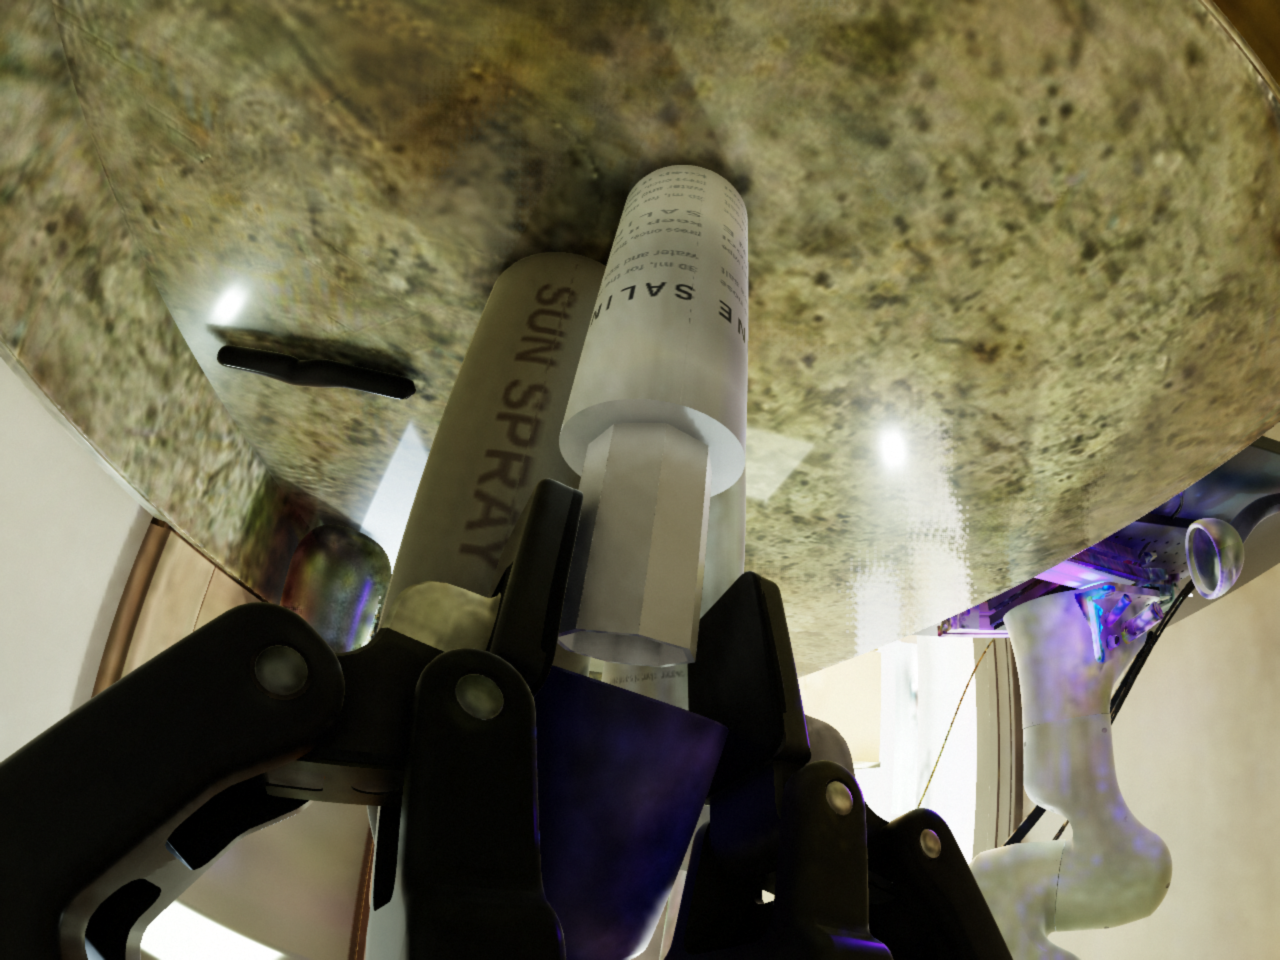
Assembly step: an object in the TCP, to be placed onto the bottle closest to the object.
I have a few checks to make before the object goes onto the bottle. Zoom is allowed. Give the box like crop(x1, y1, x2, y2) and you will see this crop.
crop(490, 560, 890, 960)
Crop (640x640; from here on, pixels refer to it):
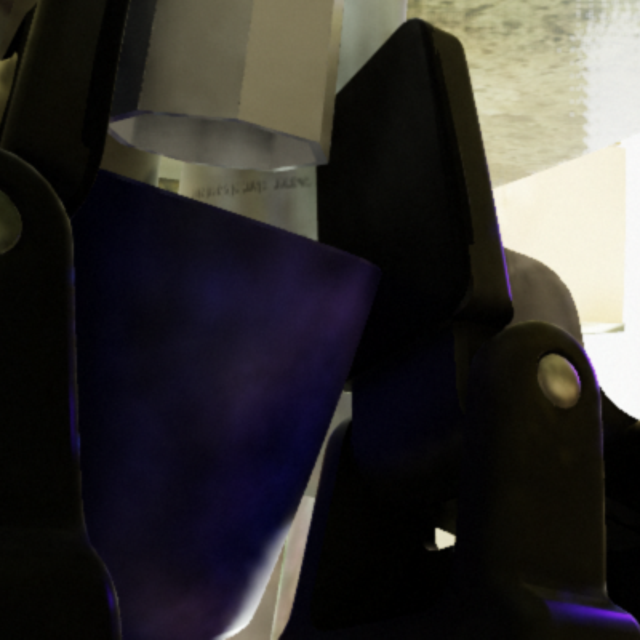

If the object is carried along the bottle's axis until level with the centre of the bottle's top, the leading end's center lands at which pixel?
(217, 144)

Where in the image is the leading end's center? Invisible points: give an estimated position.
(206, 216)

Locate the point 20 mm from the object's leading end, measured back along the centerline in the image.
(139, 406)

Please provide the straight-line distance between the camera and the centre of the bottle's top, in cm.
8.9 cm

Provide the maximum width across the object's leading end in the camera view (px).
367

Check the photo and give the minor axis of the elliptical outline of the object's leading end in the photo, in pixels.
23

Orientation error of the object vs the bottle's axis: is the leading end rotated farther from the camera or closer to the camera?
closer

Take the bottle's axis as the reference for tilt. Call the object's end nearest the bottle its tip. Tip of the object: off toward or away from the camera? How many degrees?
Toward, 4°

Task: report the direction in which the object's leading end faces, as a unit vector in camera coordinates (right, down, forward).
[0.31, -0.85, 0.42]

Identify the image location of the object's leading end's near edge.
(206, 202)

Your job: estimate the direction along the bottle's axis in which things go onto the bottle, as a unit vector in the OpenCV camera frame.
[0.13, -0.86, 0.50]

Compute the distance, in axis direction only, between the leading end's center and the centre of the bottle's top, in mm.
7.3

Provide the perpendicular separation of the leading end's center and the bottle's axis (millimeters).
0.5
